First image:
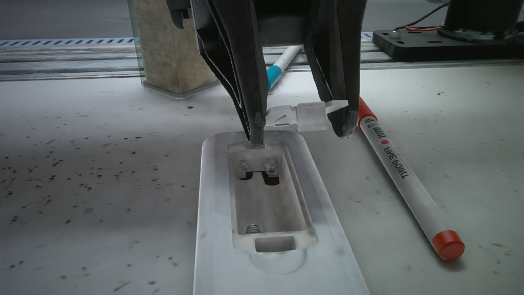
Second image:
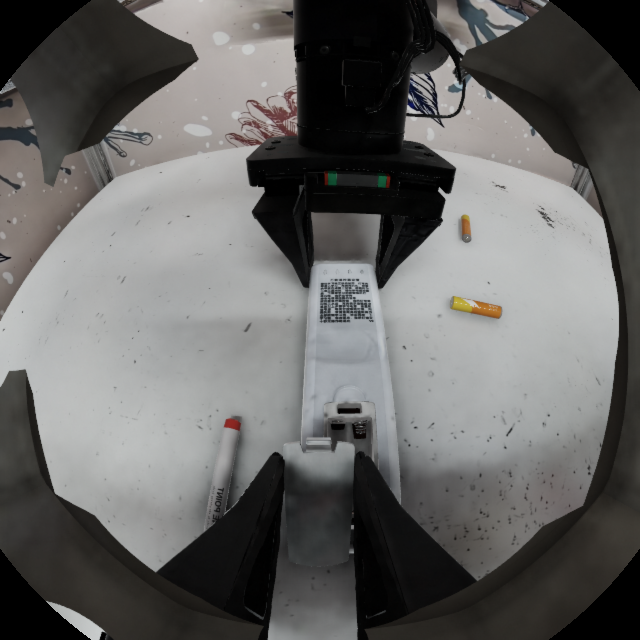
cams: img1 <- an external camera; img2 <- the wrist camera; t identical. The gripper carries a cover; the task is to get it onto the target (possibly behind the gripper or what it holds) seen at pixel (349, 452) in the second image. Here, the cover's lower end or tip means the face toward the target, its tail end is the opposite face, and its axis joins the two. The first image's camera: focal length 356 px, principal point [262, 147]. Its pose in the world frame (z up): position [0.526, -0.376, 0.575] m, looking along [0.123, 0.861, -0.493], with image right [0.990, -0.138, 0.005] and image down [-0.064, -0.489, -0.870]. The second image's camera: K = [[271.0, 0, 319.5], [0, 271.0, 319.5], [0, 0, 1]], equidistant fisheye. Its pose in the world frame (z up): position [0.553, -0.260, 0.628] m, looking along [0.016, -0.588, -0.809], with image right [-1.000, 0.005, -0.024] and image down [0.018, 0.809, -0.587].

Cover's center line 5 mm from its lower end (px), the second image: [318, 443]
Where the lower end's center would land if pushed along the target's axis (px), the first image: [306, 195]
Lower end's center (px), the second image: [318, 439]
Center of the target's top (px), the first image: [268, 195]
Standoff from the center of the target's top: 25 mm

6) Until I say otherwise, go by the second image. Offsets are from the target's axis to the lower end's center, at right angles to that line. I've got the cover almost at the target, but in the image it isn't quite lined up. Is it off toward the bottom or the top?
top

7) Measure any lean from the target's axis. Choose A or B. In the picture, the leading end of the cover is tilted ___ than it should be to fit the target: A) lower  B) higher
B
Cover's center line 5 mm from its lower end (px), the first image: [310, 115]
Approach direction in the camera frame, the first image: [-0.01, 0.87, 0.49]
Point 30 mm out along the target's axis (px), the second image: [355, 440]

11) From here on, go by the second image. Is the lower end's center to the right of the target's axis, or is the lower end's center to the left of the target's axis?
Left

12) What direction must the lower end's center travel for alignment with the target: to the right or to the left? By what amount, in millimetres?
Right, 13 mm
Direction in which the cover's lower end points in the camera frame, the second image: [-0.02, 0.09, 1.00]
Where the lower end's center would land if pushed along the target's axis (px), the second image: [320, 448]
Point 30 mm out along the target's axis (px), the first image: [269, 116]
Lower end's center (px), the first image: [312, 131]

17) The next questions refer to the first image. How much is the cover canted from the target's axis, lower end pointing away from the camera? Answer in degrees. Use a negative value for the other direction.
-30

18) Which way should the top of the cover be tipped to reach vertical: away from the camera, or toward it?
toward
